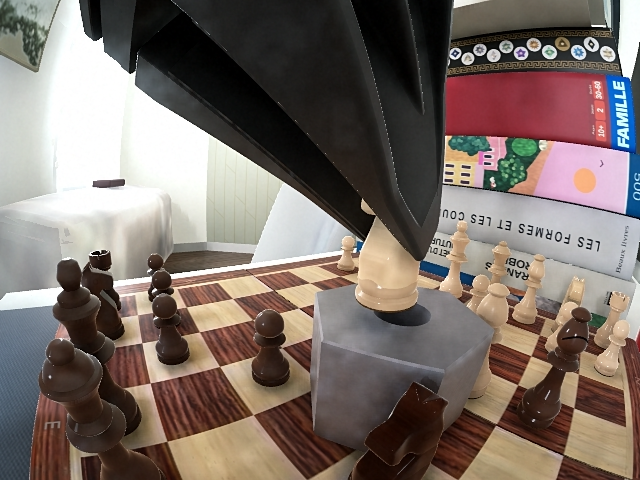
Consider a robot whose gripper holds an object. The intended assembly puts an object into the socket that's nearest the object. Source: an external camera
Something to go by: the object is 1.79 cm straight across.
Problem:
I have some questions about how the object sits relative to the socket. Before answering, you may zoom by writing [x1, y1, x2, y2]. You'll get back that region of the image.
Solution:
[280, 210, 440, 370]
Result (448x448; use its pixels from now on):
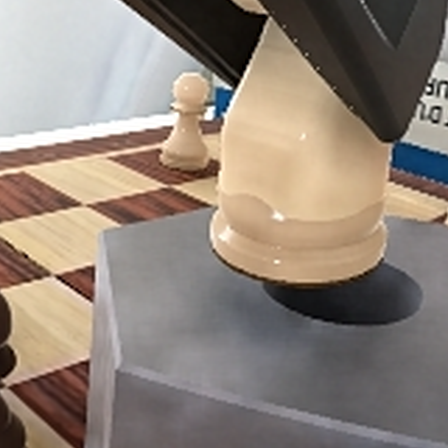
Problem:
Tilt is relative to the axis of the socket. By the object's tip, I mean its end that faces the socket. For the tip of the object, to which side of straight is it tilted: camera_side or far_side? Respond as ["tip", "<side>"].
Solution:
["tip", "far_side"]
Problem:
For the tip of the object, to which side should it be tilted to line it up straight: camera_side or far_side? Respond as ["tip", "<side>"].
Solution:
["tip", "camera_side"]
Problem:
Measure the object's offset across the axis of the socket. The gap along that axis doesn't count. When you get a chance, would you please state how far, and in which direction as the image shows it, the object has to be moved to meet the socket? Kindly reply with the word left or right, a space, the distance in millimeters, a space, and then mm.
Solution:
right 5.4 mm
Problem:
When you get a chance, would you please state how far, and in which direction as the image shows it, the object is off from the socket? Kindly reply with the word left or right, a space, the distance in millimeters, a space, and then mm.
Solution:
left 5.4 mm
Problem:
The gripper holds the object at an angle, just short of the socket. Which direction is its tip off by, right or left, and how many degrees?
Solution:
Right, 3 degrees
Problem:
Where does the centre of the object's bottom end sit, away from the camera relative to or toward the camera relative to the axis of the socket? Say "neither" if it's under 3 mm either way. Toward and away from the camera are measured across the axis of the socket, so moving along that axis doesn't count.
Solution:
Toward
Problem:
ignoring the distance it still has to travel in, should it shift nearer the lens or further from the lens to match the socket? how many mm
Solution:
further from the lens, 4.9 mm
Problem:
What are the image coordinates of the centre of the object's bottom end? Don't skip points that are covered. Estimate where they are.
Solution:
(297, 245)
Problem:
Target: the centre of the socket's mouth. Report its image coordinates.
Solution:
(341, 284)
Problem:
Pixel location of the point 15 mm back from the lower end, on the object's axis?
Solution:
(308, 104)
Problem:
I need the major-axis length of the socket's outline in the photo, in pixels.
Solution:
166 px
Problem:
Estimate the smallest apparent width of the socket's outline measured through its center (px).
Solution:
72 px
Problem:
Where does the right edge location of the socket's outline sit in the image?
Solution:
(423, 296)
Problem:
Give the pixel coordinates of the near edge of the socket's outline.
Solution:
(337, 324)
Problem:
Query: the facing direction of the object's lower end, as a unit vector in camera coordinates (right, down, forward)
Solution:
[0.01, 0.97, 0.25]
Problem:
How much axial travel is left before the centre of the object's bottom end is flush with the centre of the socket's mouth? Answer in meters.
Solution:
0.0059 m
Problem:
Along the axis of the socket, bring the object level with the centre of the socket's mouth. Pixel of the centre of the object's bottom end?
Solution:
(289, 296)
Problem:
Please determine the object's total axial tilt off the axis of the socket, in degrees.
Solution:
4°
